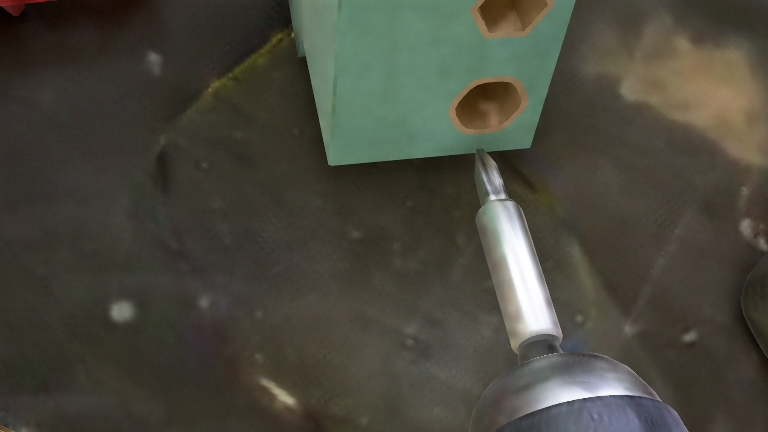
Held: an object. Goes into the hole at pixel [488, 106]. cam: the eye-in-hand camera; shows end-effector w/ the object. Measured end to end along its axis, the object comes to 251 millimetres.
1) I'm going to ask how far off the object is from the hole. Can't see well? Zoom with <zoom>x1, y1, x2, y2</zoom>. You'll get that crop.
<zoom>360, 60, 590, 290</zoom>
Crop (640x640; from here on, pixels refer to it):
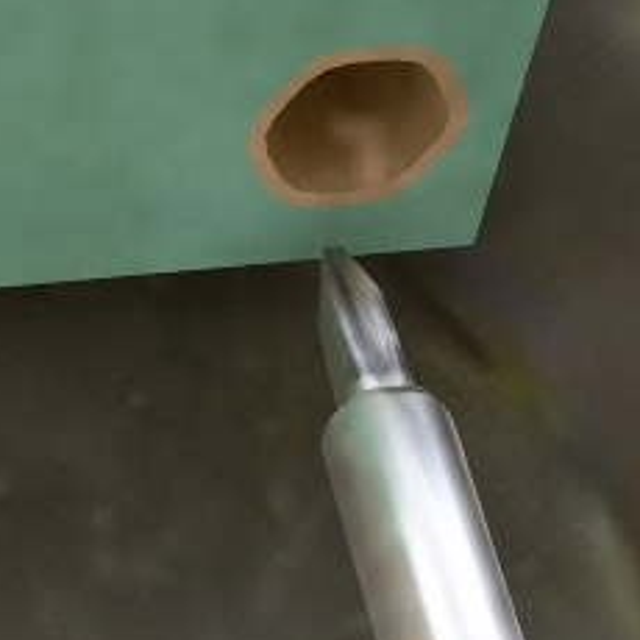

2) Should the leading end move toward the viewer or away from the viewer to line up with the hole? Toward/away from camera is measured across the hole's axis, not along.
toward

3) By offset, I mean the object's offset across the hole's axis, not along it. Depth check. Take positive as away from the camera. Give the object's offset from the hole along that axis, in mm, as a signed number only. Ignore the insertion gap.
+9.4

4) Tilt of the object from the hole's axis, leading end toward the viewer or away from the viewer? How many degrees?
away, 4 deg

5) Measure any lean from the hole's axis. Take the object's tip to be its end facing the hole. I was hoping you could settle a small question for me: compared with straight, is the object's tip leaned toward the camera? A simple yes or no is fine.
No

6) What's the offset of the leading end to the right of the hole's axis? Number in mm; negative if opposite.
-4.9

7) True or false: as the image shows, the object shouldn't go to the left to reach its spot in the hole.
True

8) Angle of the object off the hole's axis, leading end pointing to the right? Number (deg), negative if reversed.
1
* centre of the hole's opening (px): (357, 128)
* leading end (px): (330, 248)
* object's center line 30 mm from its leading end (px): (426, 555)
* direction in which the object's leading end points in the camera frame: [-0.16, -0.75, 0.64]
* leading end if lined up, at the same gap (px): (365, 150)
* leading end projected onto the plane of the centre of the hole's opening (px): (322, 227)
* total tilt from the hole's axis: 4 deg
